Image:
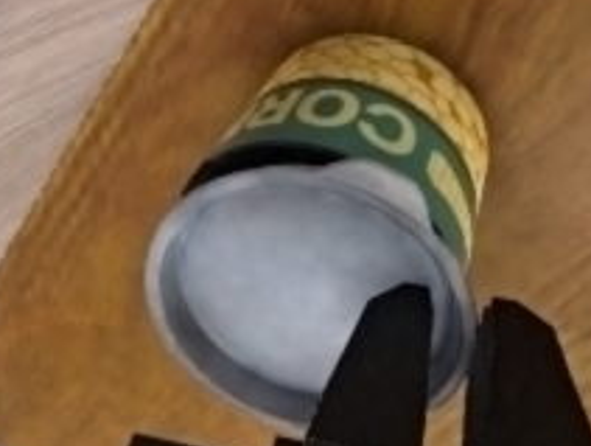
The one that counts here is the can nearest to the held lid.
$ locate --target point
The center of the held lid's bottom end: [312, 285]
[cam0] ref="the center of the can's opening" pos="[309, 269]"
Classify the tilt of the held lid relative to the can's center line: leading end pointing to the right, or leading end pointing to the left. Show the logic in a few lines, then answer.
Leading end at [312, 285]
10 mm back along its center line: [301, 322]
If it were straight, that would be at [296, 321]
The difference has a component of 4.8 px to the right
At about 5.2 px/mm, that's 4.8 / 5.2 = 0.9 mm
Its back end leans asin(0.9 / 10) = 5° that way, so its leading end points to the left
Answer: left

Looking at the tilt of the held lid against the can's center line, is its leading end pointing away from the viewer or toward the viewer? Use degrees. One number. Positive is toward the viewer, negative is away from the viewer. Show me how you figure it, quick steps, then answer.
If it were straight, the held lid would be seen about 47° from end-on
It's seen about 44° from end-on
Its back end leans 47 - 44 = 3° toward the viewer, so its leading end points away from the viewer
Answer: -3

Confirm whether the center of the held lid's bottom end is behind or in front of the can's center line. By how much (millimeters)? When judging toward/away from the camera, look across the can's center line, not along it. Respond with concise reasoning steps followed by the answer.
Leading end at [312, 285], can at [309, 269]
Gap along the axis ≈ 6.3 mm
Pushed straight in, it lands at [322, 265]
Its miss has a component of 9.9 px toward the viewer
Scale that way ≈ 3.39 px/mm
Offset = 9.9 / 3.39 = 2.9 mm
Answer: in front, 2.9 mm

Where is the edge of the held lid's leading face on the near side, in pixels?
[362, 177]

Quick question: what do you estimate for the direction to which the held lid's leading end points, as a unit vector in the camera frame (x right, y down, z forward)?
[0.20, -0.39, 0.90]

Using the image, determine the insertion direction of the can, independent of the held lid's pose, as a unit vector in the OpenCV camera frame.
[0.30, -0.40, 0.86]

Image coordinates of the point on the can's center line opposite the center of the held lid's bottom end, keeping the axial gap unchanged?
[299, 290]
